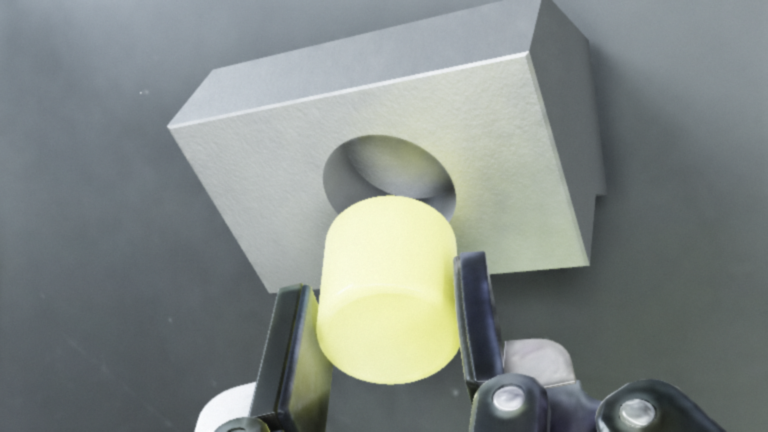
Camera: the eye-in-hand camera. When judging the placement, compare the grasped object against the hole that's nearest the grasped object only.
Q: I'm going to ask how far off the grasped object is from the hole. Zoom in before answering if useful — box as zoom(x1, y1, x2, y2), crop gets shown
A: zoom(260, 60, 590, 390)
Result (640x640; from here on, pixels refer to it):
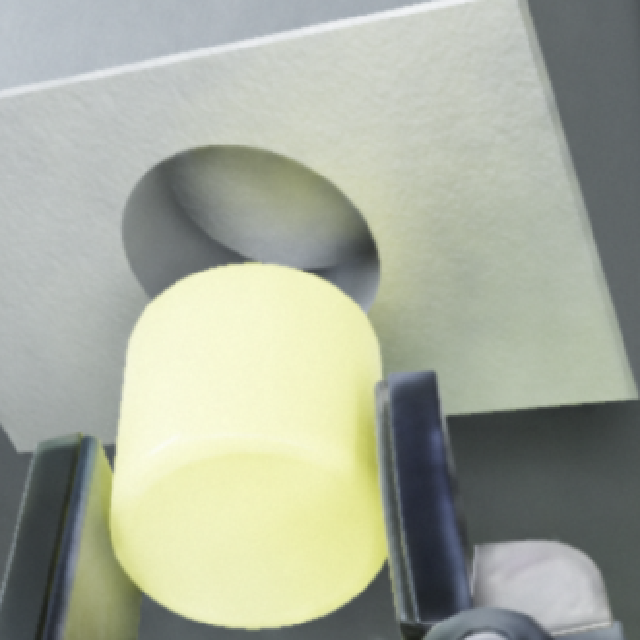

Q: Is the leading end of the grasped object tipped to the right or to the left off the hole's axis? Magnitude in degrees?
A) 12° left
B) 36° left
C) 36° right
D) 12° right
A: A

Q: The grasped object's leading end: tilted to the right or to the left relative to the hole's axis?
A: left

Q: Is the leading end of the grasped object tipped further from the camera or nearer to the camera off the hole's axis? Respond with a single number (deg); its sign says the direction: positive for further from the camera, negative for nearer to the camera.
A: 8

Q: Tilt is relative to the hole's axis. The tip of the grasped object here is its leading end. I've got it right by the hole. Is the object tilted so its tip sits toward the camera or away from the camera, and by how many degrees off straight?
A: Tip away from the camera, 8°

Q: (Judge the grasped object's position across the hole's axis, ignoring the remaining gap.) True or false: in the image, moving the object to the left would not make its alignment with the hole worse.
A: True

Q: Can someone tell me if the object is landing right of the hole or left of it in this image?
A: It's landing right of it.

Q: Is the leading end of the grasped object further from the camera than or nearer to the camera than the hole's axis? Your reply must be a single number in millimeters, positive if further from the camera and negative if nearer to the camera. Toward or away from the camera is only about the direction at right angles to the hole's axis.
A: 9.2

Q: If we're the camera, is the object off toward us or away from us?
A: away from us
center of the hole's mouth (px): [248, 255]
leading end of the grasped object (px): [253, 364]
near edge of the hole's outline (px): [285, 156]
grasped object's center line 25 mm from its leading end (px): [251, 512]
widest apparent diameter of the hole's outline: 267 px
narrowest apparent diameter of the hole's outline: 198 px
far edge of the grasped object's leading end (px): [221, 454]
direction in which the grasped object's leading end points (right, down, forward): [0.02, -0.61, 0.80]

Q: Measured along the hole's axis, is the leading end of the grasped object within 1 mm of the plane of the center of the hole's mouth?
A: no
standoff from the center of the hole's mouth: 8.0 mm
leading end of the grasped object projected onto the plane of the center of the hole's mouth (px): [269, 322]
